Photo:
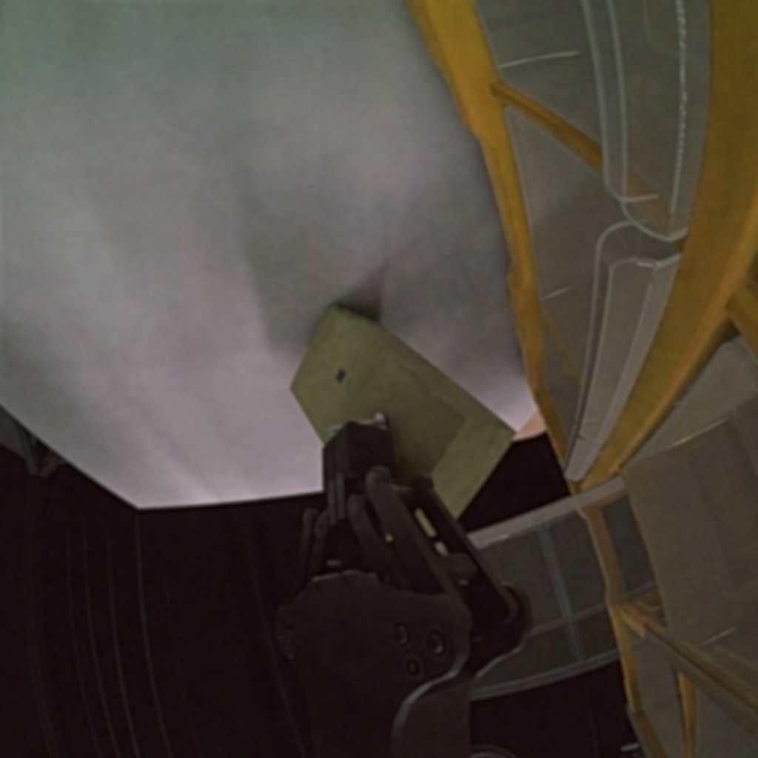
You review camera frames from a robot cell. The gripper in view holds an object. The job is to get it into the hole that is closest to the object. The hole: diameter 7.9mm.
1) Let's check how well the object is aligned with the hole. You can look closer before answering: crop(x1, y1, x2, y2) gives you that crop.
crop(310, 360, 420, 470)
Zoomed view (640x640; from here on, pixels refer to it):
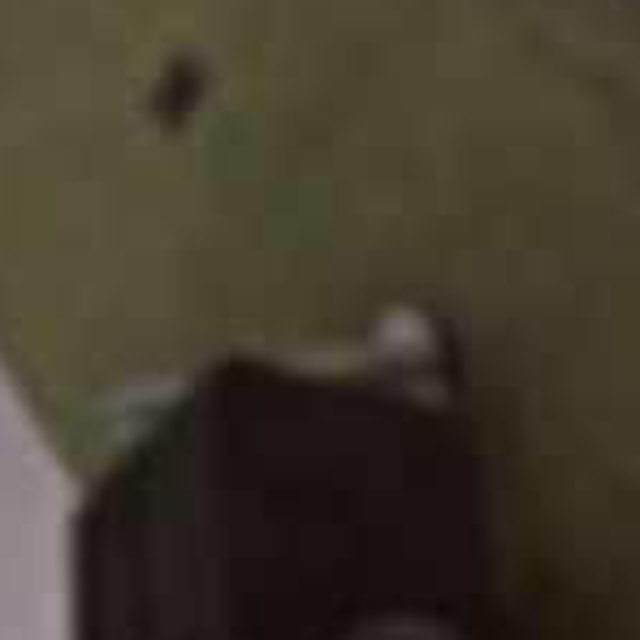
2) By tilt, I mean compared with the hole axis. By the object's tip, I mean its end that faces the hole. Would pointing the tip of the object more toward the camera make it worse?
No
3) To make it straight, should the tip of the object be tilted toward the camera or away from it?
The tip should be tilted 4.0° toward the camera.
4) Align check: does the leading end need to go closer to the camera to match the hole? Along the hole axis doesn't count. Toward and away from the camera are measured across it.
No
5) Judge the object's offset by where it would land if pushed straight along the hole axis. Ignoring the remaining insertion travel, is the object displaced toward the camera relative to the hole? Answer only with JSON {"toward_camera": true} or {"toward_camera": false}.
{"toward_camera": true}
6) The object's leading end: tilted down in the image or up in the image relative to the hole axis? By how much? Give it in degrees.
Up, 15.7°
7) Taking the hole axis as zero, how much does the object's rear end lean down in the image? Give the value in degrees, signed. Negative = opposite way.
15.7
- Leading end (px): (409, 364)
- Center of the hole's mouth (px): (421, 377)
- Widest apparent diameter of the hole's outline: 122 px
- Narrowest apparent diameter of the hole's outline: 81 px
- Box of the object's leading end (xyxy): [373, 311, 447, 416]
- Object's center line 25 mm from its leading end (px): (81, 425)
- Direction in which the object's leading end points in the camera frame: [0.72, -0.06, 0.69]
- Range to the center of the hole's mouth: 14.0 cm
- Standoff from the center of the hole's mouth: 3 mm
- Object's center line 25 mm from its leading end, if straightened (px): (73, 300)
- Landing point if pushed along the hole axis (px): (446, 371)
